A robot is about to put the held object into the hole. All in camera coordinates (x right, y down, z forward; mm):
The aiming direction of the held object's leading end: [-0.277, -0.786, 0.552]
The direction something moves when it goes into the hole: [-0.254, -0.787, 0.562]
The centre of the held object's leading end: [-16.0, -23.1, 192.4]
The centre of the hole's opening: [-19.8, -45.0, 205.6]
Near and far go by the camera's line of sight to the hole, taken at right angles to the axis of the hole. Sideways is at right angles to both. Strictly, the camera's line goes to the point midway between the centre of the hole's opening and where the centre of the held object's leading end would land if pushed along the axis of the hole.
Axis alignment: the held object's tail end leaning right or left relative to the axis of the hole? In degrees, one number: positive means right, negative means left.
1.3
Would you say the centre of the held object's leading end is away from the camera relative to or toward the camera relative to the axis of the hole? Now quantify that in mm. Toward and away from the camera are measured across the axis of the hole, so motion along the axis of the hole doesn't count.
away, 2 mm
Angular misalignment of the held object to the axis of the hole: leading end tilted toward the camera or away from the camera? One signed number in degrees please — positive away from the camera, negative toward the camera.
-0.6
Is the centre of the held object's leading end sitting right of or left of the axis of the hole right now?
left
